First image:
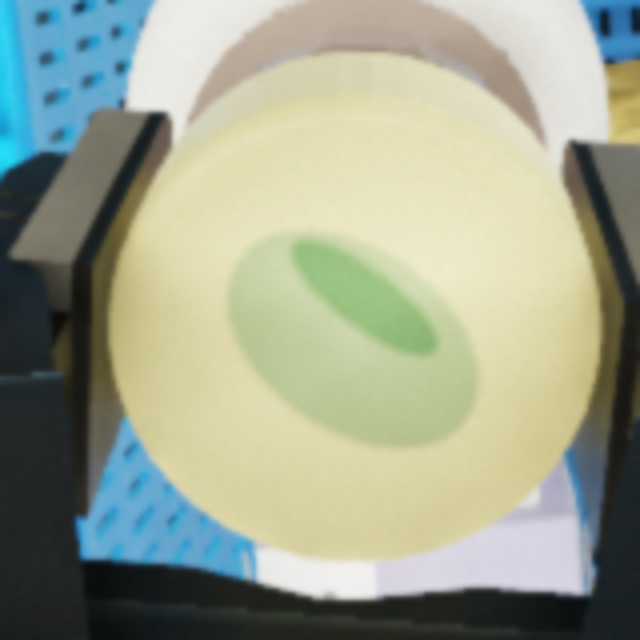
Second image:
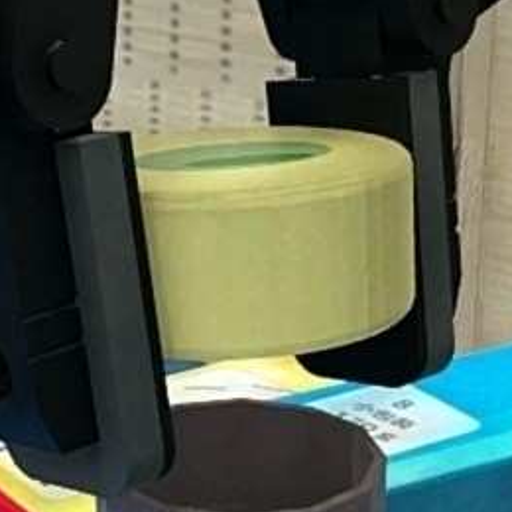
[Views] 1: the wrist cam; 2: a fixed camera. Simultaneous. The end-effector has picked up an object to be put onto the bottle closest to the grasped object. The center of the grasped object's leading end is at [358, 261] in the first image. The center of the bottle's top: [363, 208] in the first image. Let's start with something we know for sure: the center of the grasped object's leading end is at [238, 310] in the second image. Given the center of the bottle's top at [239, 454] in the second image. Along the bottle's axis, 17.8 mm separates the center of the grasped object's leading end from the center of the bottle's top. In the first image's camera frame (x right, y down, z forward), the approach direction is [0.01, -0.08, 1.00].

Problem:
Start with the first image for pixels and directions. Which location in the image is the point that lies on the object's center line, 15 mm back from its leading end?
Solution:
[354, 326]

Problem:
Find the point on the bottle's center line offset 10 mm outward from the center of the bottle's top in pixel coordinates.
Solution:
[362, 232]

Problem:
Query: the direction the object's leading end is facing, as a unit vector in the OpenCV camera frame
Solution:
[0.02, -0.17, 0.99]

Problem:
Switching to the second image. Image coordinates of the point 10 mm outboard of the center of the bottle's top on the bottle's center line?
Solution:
[240, 375]

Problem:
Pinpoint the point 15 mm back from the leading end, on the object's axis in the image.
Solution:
[231, 181]

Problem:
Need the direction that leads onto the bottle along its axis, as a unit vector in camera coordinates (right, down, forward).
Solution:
[0.00, 0.93, 0.37]

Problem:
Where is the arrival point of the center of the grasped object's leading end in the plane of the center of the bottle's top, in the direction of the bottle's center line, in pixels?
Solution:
[236, 452]

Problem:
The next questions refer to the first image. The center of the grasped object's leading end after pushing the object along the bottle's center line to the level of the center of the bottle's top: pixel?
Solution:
[361, 214]

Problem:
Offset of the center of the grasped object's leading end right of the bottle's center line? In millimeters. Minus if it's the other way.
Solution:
-0.2

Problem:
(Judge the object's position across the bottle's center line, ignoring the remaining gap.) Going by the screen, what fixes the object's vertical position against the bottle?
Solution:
Bring it higher

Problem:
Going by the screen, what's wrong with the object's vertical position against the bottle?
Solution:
It's low

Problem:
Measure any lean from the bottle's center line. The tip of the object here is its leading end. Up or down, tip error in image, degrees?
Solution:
Up 5.0°
